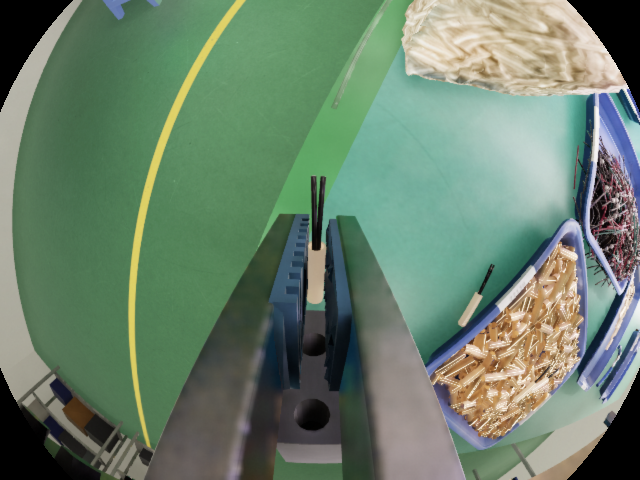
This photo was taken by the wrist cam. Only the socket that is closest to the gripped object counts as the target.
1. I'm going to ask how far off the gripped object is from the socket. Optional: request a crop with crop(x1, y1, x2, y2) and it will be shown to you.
crop(220, 210, 390, 380)
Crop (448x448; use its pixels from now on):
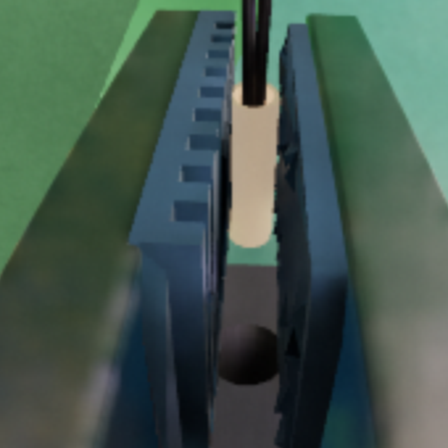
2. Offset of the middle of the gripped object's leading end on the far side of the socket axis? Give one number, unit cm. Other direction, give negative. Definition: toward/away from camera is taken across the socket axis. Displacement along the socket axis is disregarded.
0.44
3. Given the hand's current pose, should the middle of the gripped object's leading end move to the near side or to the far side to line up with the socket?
Near side
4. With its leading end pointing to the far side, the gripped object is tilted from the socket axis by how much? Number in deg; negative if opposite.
5
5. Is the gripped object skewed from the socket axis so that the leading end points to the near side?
No
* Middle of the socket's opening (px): (247, 353)
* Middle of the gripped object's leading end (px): (249, 237)
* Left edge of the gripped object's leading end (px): (228, 236)
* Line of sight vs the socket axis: 36°
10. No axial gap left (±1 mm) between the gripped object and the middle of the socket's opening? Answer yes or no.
No
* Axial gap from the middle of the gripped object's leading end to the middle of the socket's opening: 2.01 cm
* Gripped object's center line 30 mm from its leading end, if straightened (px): (254, 28)
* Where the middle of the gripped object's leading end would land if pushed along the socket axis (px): (247, 331)
